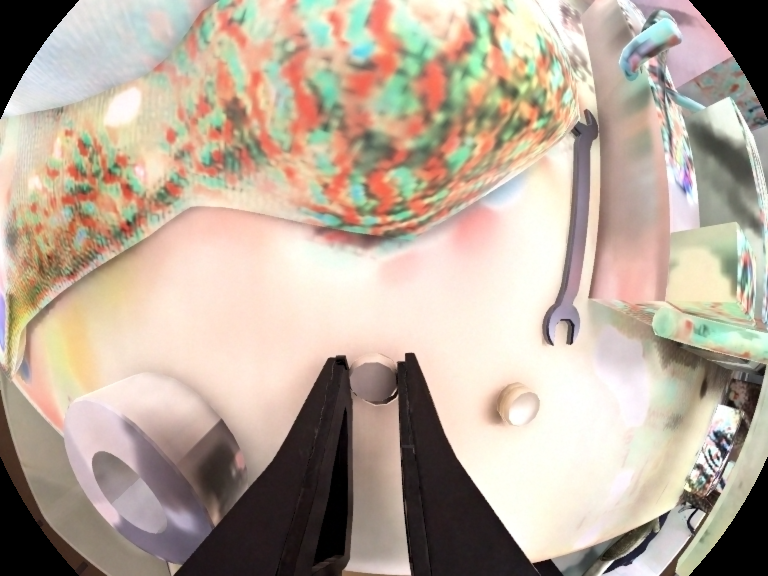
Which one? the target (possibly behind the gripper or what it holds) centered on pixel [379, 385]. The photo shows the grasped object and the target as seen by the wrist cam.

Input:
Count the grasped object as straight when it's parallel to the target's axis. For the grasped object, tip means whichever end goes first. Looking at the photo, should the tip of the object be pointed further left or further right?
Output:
It should be pointed further left.
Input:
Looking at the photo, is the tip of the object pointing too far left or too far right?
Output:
It's pointing too far right.
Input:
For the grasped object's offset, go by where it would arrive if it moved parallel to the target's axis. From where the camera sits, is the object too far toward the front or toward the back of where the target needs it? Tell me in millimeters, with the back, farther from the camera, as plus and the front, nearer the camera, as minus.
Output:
-5.3 mm
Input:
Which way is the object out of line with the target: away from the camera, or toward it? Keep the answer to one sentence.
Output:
It is out of line toward the camera.
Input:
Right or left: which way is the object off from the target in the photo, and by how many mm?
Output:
Left, 1.1 mm
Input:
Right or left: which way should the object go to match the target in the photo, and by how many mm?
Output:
Right, 1.1 mm
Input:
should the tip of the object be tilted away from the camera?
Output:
yes
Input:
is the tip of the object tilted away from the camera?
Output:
no
